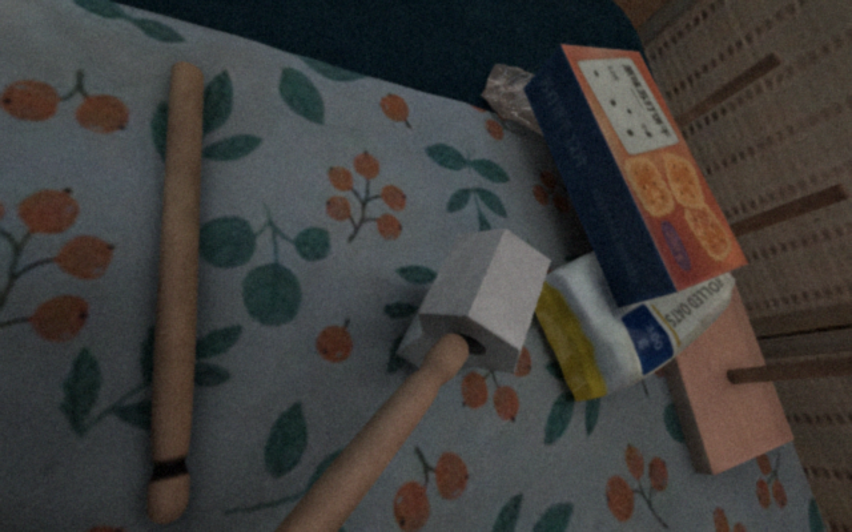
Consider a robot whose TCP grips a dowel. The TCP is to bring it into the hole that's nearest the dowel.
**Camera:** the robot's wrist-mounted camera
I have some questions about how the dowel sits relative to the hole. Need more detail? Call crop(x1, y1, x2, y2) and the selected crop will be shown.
crop(330, 260, 570, 500)
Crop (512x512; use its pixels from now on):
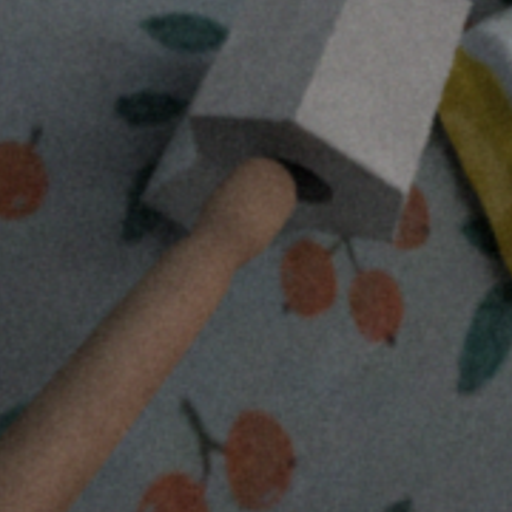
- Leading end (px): x=281, y=166
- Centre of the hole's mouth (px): x=291, y=180
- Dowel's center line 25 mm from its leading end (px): x=204, y=261
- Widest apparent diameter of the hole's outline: 87 px
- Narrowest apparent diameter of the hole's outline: 33 px
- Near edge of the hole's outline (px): x=299, y=164
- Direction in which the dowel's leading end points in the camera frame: [0.63, -0.65, 0.42]
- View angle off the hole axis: 67°
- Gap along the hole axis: 3.9 mm
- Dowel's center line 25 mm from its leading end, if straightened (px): x=232, y=278
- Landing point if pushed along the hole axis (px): x=288, y=150
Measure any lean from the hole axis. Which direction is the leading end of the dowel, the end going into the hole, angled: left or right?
right
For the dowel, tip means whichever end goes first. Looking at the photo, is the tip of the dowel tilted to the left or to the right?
To the right.
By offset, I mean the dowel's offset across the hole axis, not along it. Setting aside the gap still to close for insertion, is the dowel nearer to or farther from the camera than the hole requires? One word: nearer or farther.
nearer
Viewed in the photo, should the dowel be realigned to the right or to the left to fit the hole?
Right
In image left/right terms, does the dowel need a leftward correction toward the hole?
No
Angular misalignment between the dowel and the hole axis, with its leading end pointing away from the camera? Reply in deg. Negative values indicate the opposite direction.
-2
